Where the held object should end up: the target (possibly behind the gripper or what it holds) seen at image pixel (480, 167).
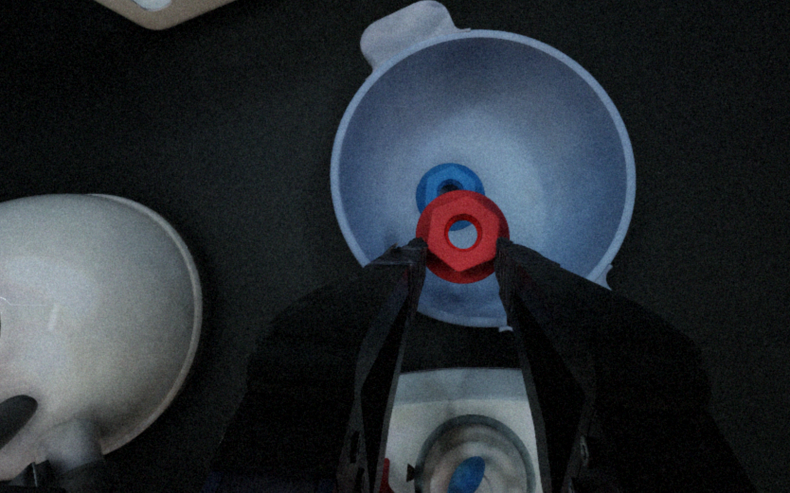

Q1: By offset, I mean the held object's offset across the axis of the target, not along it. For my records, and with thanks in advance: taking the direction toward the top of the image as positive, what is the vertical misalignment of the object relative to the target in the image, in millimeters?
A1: -27 mm
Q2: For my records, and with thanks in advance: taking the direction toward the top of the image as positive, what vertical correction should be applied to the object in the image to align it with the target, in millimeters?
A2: +27 mm
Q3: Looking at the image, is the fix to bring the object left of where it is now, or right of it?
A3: The fix is to bring it right.
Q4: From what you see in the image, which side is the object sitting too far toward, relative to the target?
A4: The left
